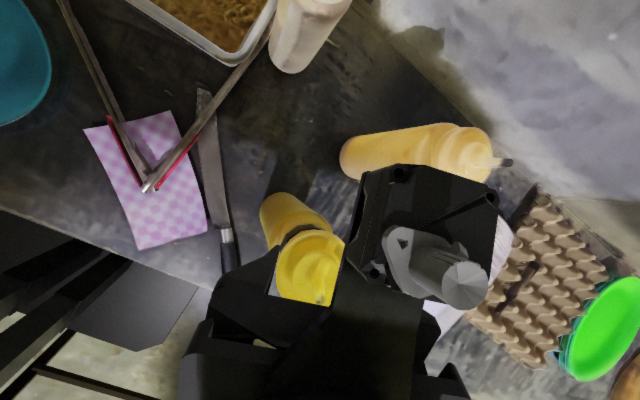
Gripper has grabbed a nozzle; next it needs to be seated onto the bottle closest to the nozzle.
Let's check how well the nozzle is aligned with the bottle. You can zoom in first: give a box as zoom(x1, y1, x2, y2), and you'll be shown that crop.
zoom(250, 190, 410, 350)
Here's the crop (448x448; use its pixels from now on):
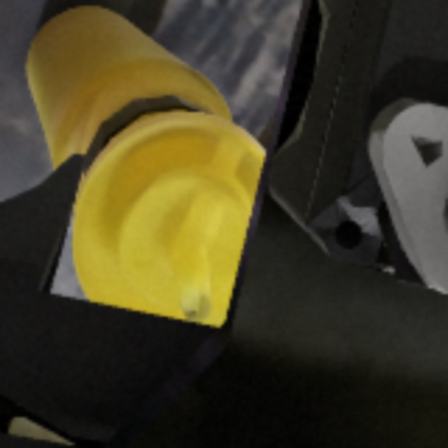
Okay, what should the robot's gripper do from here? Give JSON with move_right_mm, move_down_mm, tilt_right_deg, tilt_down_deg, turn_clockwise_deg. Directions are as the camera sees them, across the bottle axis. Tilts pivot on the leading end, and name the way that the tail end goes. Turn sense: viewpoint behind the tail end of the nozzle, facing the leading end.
{"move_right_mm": 5.9, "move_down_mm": 4.9, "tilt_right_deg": 10, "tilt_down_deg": 4, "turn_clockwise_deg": 0}
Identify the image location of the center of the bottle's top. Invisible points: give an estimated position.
(169, 183)
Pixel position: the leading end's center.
(179, 215)
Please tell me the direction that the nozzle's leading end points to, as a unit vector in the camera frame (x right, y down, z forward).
[-0.09, -0.09, 0.99]
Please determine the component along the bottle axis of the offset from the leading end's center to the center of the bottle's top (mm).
35.6 mm
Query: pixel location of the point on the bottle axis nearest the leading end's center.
(200, 230)
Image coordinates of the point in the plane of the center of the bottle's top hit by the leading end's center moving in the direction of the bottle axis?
(150, 170)
